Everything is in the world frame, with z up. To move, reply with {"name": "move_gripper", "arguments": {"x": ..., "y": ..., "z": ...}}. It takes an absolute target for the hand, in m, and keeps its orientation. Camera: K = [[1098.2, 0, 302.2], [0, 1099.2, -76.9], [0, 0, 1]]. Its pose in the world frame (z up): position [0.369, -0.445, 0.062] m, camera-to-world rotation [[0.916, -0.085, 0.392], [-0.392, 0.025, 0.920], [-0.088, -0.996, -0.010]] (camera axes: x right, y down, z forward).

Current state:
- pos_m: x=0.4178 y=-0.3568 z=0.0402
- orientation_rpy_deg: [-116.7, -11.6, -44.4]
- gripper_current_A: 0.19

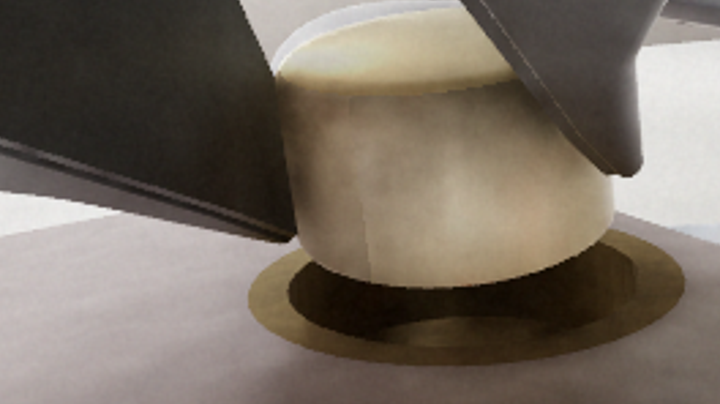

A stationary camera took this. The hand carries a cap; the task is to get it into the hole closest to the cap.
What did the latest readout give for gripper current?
0.19 A
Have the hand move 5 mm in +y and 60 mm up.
{"name": "move_gripper", "arguments": {"x": 0.4178, "y": -0.3518, "z": 0.1002}}
